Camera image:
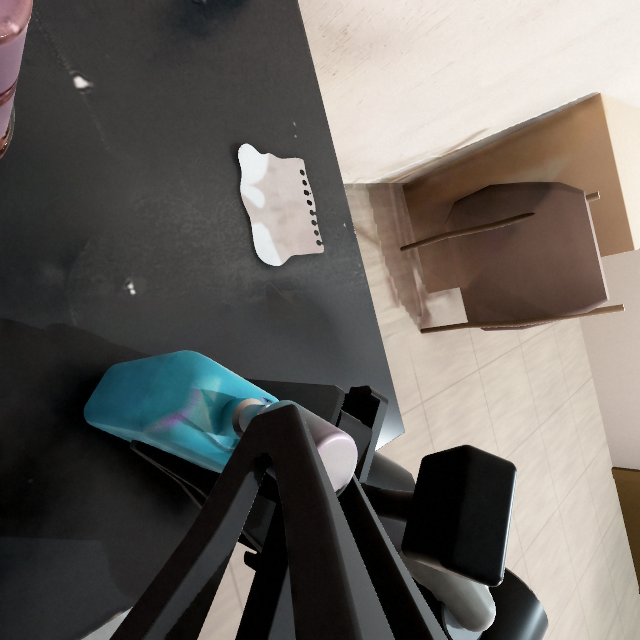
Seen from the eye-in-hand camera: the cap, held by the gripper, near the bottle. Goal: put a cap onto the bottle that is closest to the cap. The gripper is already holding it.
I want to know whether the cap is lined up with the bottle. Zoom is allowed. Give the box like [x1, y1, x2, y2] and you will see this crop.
[220, 370, 340, 490]
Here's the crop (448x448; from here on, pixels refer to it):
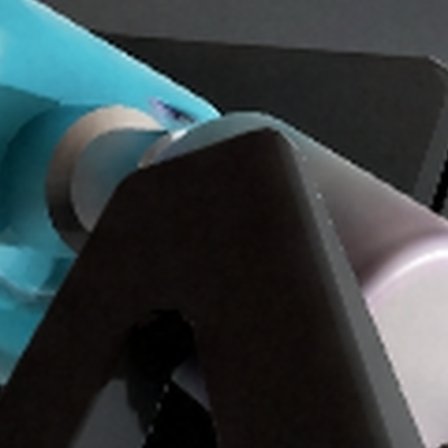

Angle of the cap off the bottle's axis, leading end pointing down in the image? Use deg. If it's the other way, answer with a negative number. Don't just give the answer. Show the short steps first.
Leading end at (215, 235)
20 mm back along its center line: (375, 350)
If it were straight, that would be at (371, 256)
The difference has a component of 95.1 px down in the image
At about 14.45 px/mm, that's 95.1 / 14.45 = 6.6 mm
Its rear end leans asin(6.6 / 20) = 19° that way, so its leading end points up in the image
=> -19

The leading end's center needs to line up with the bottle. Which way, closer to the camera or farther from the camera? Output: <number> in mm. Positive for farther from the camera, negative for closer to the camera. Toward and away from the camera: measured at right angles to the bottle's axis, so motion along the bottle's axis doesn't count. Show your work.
Leading end at (215, 235), bottle at (182, 189)
Gap along the axis ≈ 6.6 mm
Pushed straight on, it lands at (172, 230)
Its miss has a component of 5.3 px closer to the camera
Scale that way ≈ 9.89 px/mm
Offset = 5.3 / 9.89 = 0.5 mm
=> 0.5

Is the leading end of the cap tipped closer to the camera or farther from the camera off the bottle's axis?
Closer
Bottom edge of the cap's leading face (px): (171, 358)
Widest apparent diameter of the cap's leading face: 269 px
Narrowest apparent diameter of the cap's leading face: 182 px
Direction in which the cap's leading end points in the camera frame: [-0.65, -0.22, 0.73]
